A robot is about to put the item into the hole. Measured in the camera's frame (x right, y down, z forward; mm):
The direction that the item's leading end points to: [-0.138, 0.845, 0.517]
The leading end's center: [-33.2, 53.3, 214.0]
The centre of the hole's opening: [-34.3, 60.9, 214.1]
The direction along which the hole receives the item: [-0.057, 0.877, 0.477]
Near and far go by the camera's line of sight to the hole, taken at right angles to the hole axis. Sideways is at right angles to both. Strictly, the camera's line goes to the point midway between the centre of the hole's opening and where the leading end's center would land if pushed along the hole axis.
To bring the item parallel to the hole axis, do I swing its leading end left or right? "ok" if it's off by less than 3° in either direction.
Right
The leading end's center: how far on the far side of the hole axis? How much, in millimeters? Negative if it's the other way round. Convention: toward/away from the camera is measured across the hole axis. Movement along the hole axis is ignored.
3.3
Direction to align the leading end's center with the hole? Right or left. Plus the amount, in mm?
1.2 mm left
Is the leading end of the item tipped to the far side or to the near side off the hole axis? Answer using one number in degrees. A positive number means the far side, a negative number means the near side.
4
